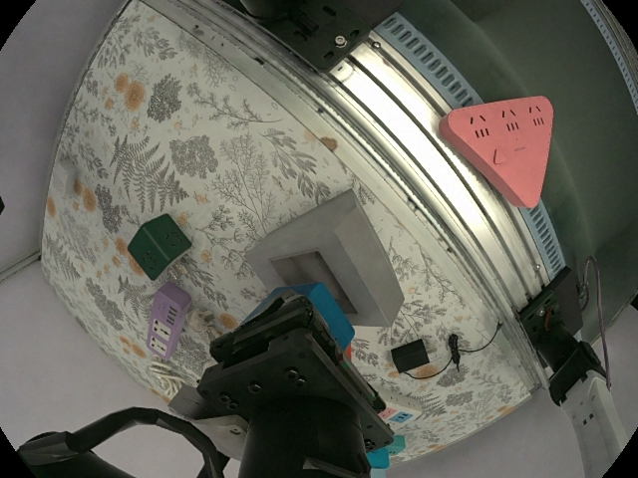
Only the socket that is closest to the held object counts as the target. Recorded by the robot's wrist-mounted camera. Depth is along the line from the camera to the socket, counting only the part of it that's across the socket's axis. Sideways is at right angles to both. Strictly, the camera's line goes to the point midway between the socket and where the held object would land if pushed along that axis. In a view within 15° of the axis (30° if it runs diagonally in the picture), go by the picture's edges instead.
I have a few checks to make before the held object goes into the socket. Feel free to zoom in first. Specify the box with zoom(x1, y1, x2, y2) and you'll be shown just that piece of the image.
zoom(240, 200, 410, 370)
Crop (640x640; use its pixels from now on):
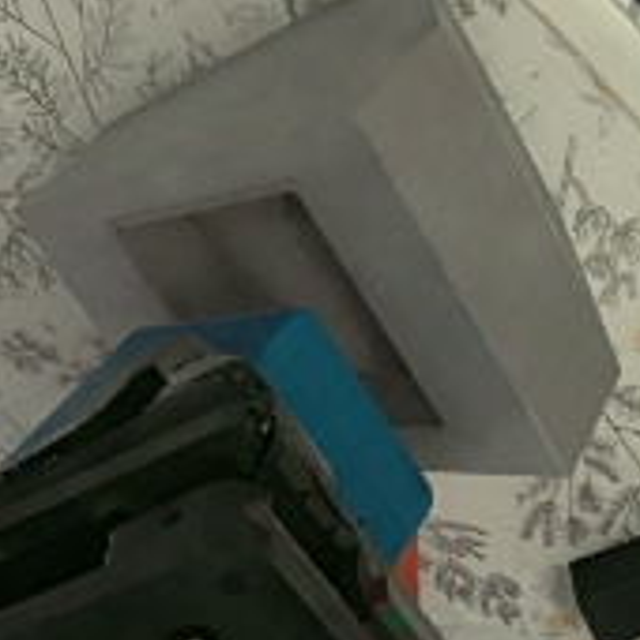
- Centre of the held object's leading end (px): (287, 406)
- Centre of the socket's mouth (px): (272, 325)
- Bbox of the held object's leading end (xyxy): [148, 302, 439, 491]
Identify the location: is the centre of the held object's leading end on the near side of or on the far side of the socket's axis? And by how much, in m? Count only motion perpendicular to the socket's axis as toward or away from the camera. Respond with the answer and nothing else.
0.0143 m to the far side
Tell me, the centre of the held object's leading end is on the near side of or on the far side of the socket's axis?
Far side
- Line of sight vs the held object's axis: 60 deg
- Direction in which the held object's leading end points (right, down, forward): [0.53, -0.53, 0.67]
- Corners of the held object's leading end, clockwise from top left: (148, 323), (313, 302), (439, 491), (267, 482)
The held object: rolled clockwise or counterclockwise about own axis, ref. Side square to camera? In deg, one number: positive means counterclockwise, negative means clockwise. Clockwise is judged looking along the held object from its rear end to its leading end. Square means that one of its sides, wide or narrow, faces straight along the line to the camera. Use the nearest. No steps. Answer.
-31
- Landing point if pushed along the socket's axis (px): (301, 388)
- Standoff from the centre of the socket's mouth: 0.0061 m
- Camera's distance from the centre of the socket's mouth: 21.6 cm
